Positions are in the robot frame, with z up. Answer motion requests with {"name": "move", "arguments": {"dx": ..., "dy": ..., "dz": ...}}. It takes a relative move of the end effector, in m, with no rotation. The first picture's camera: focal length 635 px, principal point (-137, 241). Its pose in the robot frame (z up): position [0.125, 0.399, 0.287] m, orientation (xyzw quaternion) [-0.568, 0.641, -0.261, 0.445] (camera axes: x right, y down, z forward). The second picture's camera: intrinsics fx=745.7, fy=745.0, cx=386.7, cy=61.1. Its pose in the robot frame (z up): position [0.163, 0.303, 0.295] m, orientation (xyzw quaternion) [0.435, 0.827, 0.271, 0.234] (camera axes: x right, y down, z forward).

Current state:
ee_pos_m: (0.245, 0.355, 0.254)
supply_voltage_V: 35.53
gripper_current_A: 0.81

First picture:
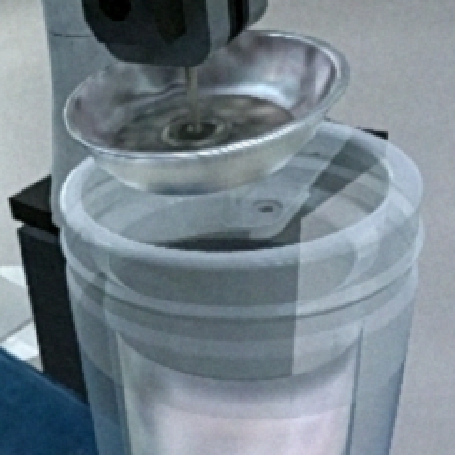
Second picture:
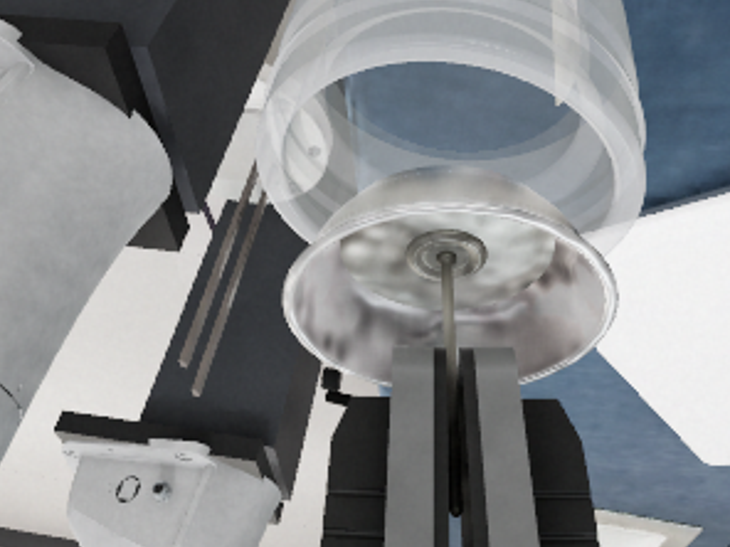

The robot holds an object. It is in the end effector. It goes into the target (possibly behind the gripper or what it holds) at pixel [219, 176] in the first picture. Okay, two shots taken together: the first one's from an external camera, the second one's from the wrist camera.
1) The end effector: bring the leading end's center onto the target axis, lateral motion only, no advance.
{"name": "move", "arguments": {"dx": -0.002, "dy": -0.003, "dz": 0.000}}
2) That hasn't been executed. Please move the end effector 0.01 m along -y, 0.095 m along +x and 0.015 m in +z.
{"name": "move", "arguments": {"dx": 0.095, "dy": -0.010, "dz": 0.015}}
